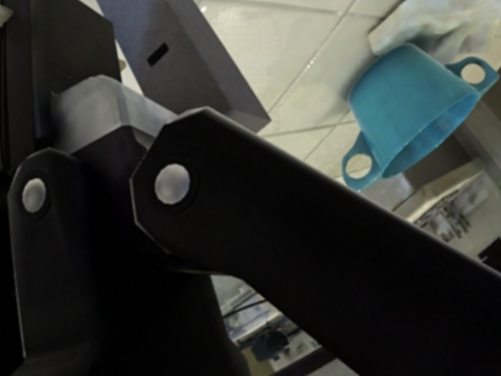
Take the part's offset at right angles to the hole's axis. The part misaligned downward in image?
Yes

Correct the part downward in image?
No

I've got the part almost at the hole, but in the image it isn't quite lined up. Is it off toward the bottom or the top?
bottom

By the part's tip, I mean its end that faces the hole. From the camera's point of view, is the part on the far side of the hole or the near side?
The near side

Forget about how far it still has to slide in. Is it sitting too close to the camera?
Yes
